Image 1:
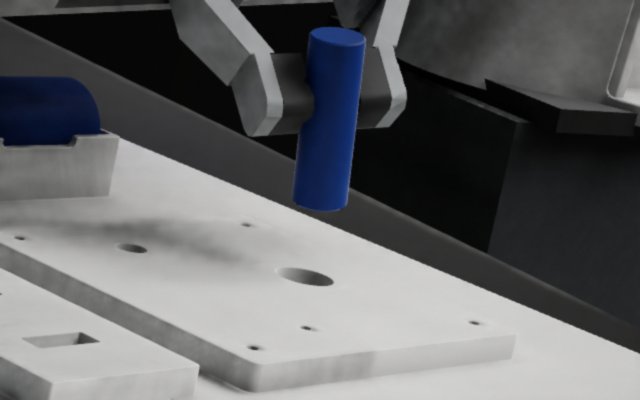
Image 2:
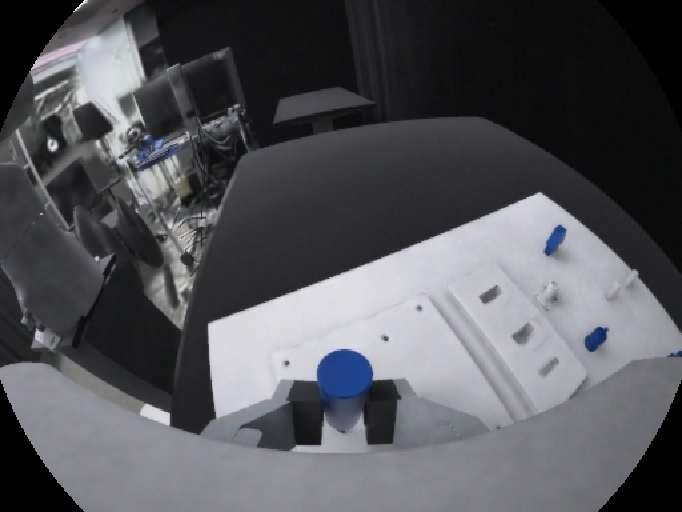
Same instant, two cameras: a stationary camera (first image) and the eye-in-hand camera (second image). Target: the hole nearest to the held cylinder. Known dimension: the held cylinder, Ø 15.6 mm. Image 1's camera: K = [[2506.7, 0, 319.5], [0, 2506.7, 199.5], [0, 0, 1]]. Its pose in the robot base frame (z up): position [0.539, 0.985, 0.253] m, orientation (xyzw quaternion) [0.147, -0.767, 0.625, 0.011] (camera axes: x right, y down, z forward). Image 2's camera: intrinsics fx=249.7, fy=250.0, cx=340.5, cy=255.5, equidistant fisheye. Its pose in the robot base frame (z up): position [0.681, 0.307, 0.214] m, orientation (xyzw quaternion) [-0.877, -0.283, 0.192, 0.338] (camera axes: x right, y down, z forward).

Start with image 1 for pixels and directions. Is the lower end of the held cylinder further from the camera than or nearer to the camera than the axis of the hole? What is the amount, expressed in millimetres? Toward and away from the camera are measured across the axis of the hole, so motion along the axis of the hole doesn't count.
0 mm
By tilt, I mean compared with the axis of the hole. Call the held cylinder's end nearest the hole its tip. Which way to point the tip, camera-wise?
Toward the camera.
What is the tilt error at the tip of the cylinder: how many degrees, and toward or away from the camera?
9° away from the camera
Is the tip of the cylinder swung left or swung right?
It's swung right.
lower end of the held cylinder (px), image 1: [319, 201]
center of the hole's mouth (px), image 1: [304, 276]
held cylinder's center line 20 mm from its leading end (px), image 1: [326, 134]
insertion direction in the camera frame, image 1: [-0.20, 0.95, 0.22]
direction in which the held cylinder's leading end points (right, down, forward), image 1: [-0.10, 0.93, 0.36]
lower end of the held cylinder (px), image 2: [342, 414]
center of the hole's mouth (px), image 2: [348, 419]
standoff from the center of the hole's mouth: 22 mm
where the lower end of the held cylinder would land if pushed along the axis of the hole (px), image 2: [348, 420]
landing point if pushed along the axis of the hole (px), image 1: [303, 275]
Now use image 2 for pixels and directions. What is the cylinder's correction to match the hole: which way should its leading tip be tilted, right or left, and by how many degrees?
Right, 9 degrees
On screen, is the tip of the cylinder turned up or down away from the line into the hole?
down
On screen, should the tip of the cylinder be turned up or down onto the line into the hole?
up
